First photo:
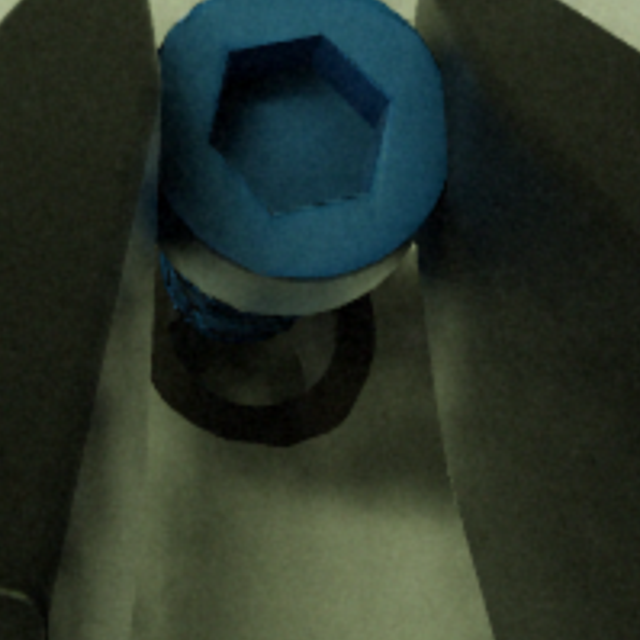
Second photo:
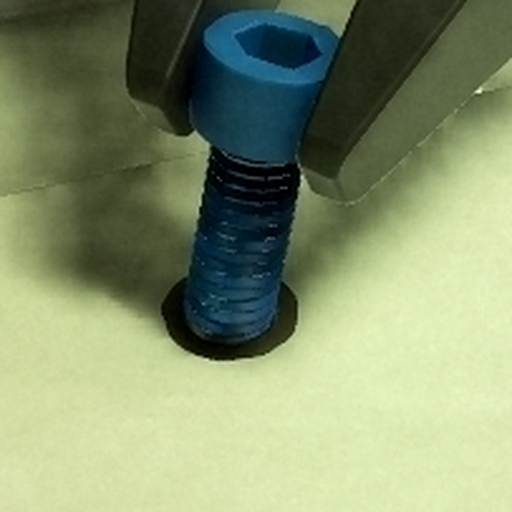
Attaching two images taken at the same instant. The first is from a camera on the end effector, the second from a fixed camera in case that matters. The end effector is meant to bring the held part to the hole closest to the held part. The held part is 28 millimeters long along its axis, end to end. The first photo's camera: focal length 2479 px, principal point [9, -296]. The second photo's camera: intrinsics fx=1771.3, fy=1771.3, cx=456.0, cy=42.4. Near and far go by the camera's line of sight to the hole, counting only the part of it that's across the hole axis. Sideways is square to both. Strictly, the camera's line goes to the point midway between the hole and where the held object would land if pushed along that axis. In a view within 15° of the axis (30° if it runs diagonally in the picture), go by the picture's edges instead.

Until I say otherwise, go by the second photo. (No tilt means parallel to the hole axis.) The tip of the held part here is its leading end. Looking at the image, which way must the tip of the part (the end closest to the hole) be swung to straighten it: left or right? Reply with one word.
right
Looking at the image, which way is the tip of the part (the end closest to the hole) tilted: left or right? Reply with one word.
left
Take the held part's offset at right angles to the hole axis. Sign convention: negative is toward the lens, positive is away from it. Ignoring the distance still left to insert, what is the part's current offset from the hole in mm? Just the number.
-3
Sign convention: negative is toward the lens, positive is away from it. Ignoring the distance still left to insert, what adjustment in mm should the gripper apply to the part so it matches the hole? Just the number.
3
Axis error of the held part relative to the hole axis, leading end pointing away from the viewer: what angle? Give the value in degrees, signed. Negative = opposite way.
-6.8
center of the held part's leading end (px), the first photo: [238, 261]
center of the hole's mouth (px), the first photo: [252, 321]
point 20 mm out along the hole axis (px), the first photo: [320, 167]
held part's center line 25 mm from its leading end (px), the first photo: [290, 140]
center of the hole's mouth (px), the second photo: [231, 310]
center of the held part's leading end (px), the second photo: [227, 314]
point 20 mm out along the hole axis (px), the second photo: [235, 140]
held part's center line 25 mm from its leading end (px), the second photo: [272, 77]
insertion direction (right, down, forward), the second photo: [-0.09, 0.82, 0.56]
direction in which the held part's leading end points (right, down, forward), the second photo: [-0.21, 0.87, 0.44]
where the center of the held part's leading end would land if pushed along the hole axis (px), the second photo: [227, 330]
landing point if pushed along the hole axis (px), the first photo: [233, 275]
